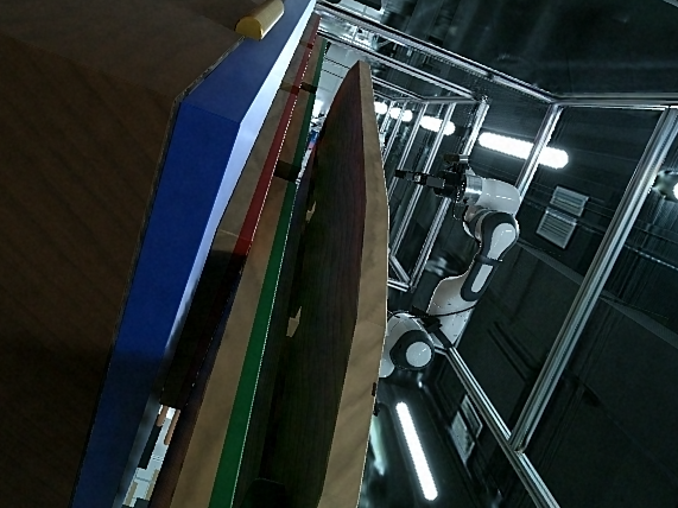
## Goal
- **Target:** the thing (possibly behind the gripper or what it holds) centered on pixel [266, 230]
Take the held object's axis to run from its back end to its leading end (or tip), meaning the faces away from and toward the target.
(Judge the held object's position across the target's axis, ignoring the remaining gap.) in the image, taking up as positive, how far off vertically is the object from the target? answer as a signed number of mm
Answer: -1.4 mm
